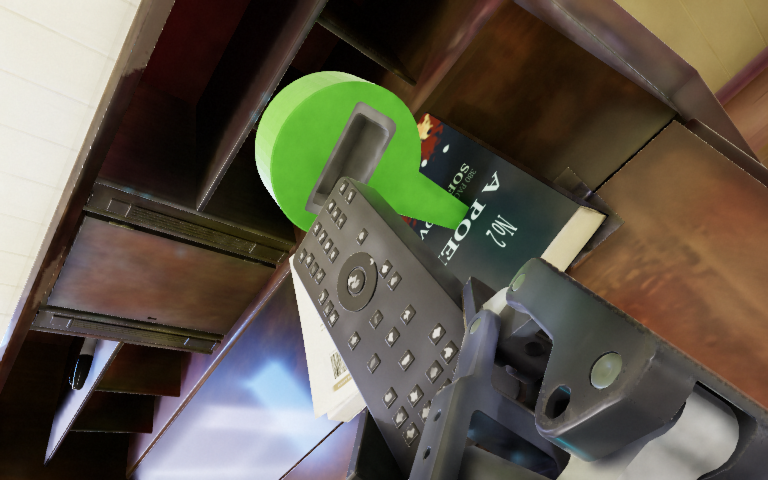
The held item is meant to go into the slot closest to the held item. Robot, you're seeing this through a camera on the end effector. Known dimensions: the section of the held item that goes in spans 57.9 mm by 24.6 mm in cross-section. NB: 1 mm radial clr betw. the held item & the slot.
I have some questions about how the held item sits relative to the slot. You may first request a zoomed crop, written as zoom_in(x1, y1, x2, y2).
zoom_in(160, 30, 560, 430)
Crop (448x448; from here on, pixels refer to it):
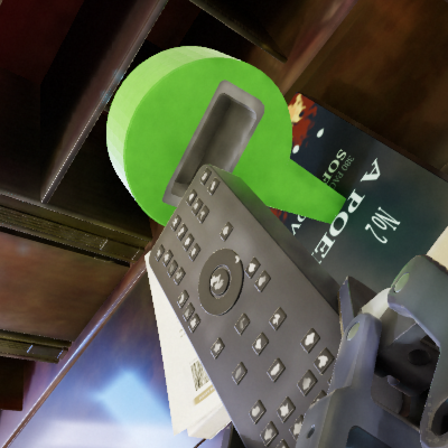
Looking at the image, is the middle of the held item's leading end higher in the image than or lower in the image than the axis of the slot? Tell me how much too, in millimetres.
Lower, 17 mm
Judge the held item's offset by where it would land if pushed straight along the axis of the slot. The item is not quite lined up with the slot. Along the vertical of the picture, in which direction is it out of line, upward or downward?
Downward
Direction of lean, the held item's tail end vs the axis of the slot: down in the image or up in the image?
Down
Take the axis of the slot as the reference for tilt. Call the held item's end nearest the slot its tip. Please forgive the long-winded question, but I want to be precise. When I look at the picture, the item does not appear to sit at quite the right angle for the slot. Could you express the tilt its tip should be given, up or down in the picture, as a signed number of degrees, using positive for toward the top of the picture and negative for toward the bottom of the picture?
-8°
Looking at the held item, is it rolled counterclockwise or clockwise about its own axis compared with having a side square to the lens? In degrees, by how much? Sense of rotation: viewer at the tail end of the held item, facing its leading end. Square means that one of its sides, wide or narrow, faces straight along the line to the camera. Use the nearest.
Counterclockwise, 30°
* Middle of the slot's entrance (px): (214,152)
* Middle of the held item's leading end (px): (192,216)
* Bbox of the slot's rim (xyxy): [168, 90, 259, 208]
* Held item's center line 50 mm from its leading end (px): (237,280)
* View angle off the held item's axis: 40°
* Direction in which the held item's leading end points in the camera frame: [-0.45, -0.55, 0.70]
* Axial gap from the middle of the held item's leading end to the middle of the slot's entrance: 34 mm
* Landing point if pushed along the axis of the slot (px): (169,190)
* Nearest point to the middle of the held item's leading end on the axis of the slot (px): (242,174)
